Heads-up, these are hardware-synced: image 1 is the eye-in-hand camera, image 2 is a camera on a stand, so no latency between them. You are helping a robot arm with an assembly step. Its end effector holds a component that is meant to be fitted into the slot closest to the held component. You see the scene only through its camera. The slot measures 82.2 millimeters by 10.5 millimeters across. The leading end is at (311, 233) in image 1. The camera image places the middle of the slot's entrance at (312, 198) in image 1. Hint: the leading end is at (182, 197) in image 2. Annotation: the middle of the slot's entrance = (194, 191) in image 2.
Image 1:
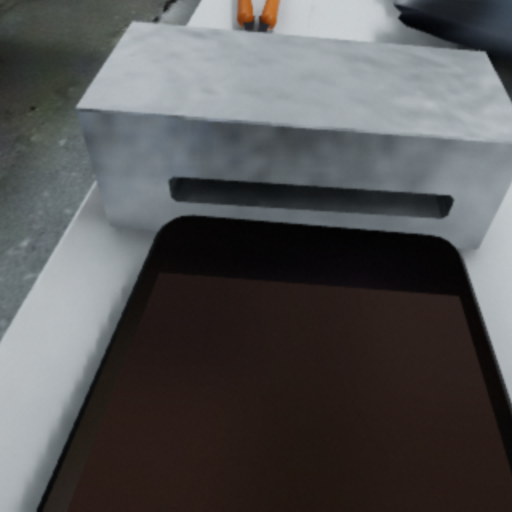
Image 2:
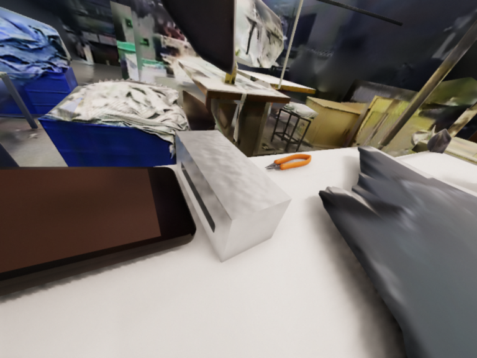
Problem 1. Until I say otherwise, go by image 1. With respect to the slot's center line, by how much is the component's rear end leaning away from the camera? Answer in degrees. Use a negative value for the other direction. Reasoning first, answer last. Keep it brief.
Leading end at (311, 233)
50 mm back along its center line: (305, 417)
If it were straight, that would be at (308, 436)
The difference has a component of 14.9 px closer to the camera
At about 1.93 px/mm, that's 14.9 / 1.93 = 7.7 mm
Its rear end leans asin(7.7 / 50) = 9° that way, so its leading end points farther from the camera
Answer: -9
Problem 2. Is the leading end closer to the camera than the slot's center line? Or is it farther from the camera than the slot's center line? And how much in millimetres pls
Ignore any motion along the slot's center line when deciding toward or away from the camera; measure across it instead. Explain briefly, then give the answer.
Image 1: leading end at (311, 233), slot at (312, 198)
Image 2: leading end at (182, 197), slot at (194, 191)
Let g be the gap along the axis, d the offset away from image 1's camera, and s the offset to the right in image 1
s ≈ -0.1 mm
In image 1 it looks 9.7 mm out along the axis: 0.74 g + 0.67 d = 9.7
In image 2 it looks 2.7 mm across the axis (down is positive): 0.77 d + 0.64 s = 2.7
Solving: g = 9.9 mm, d = 3.6 mm
Answer: Farther, 3.6 mm
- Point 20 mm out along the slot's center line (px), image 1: (311, 256)
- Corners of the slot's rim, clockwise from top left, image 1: (167, 176), (456, 195), (446, 219), (171, 201)
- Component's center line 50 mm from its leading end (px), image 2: (103, 205)
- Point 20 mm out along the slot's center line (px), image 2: (169, 196)
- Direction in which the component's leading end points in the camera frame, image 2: [0.82, -0.04, 0.58]
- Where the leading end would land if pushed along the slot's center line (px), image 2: (194, 194)
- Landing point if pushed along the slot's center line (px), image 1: (312, 206)
